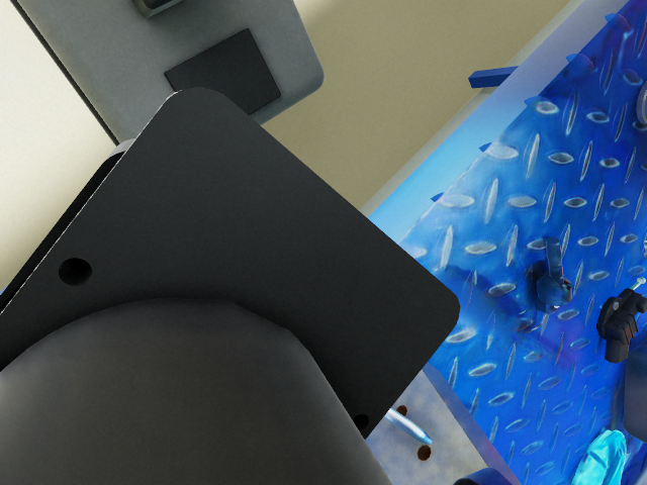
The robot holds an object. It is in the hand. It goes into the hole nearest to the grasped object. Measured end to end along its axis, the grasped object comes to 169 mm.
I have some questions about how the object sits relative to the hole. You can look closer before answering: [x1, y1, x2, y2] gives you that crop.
[390, 375, 500, 485]
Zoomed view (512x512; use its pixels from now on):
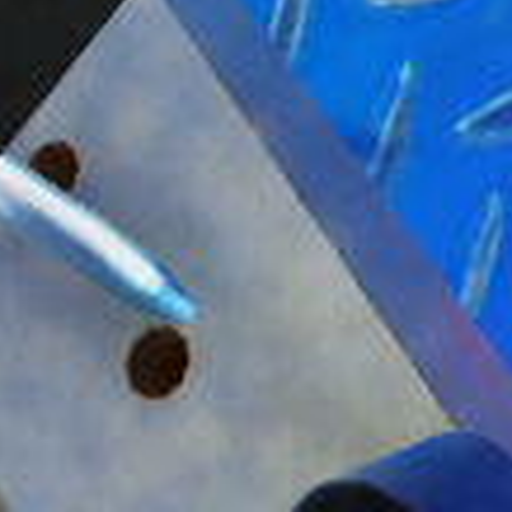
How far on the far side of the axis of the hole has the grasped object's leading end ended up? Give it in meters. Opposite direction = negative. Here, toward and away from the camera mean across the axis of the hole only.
-0.004
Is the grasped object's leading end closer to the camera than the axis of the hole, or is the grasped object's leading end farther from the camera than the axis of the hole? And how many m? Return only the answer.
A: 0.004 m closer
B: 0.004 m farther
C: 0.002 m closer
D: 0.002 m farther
A
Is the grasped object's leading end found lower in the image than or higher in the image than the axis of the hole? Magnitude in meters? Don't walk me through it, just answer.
Higher, 0.006 m
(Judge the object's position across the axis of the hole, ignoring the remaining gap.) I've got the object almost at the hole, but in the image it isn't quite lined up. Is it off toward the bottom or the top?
top
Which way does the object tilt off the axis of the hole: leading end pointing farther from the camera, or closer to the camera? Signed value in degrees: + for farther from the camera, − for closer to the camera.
-16
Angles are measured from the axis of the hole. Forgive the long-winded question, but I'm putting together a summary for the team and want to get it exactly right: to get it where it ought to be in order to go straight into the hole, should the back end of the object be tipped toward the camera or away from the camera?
Toward
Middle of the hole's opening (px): (157, 363)
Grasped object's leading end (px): (187, 312)
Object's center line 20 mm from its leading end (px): (44, 216)
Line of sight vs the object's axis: 50°
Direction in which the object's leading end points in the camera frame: [0.76, 0.59, 0.27]
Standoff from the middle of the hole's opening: 0.005 m
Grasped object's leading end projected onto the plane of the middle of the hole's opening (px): (212, 327)
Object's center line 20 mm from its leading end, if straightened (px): (77, 248)
